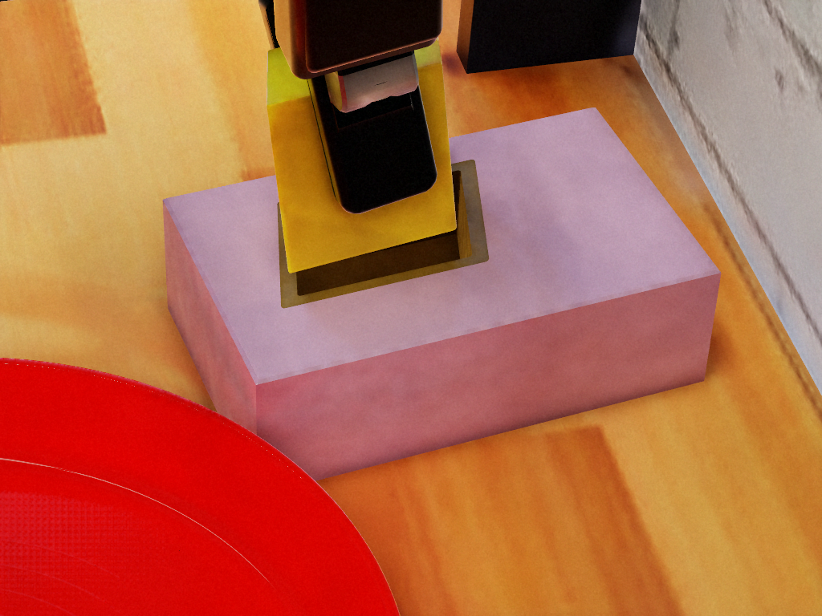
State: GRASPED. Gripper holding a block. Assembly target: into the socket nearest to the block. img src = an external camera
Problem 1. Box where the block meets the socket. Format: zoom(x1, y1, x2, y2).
zoom(240, 50, 580, 390)
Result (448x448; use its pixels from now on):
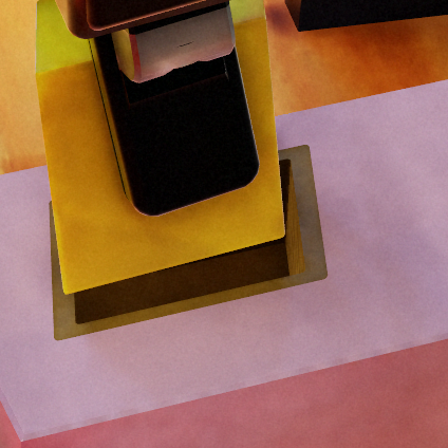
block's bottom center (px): [172, 226]
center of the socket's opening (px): [186, 238]
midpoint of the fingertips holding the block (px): [165, 154]
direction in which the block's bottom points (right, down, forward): [0.09, 0.86, 0.50]
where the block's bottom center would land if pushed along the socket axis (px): [172, 245]

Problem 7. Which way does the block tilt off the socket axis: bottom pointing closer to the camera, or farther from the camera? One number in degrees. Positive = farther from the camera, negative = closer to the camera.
-11

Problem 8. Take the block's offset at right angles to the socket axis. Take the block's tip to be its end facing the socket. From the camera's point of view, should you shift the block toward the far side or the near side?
The far side

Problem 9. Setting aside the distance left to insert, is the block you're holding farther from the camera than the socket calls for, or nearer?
Nearer

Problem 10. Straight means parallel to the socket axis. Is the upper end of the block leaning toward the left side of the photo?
Yes

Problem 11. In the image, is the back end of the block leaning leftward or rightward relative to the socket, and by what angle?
Leftward, 7°

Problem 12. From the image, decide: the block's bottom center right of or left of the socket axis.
left

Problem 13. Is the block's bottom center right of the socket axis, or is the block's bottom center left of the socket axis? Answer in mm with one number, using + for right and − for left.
-2
